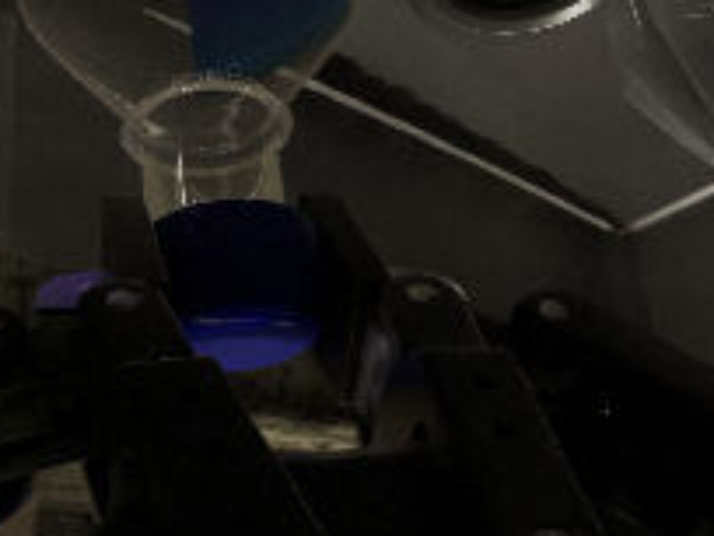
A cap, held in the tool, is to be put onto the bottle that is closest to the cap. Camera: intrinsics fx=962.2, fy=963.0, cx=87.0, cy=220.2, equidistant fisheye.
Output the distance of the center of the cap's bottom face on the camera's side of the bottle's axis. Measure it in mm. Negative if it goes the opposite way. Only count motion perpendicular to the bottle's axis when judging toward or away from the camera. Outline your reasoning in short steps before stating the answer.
Leading end at [226, 238], bottle at [216, 231]
Gap along the axis ≈ 4.3 mm
Pushed straight on, it lands at [223, 216]
Its miss has a component of 14.0 px toward the camera
Scale that way ≈ 2.58 px/mm
Offset = 14.0 / 2.58 = 5.4 mm
=> +5.4

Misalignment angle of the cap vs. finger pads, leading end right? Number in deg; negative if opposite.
0
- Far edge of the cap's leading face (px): [228, 273]
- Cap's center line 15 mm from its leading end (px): [233, 321]
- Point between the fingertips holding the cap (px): [215, 245]
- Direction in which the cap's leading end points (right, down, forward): [-0.03, -0.89, 0.45]
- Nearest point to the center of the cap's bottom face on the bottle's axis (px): [218, 253]
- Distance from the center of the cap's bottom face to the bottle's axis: 5.6 mm
